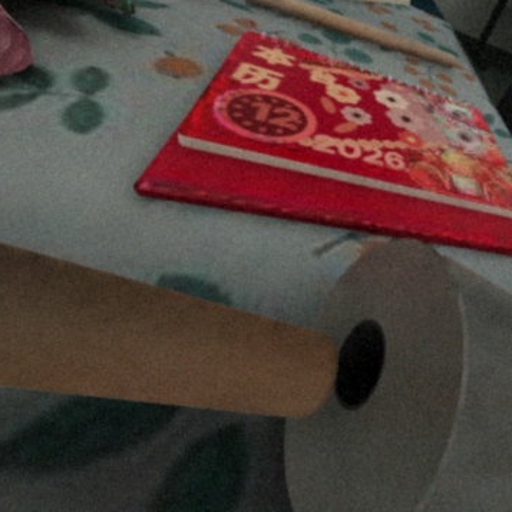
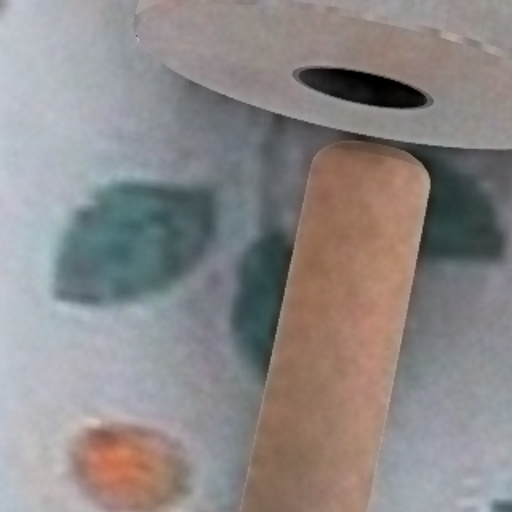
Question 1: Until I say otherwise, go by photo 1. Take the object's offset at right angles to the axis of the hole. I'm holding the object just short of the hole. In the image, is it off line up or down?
down

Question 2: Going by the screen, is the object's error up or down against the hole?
The error is down on the screen.

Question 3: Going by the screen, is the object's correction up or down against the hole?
The correction is up on the screen.
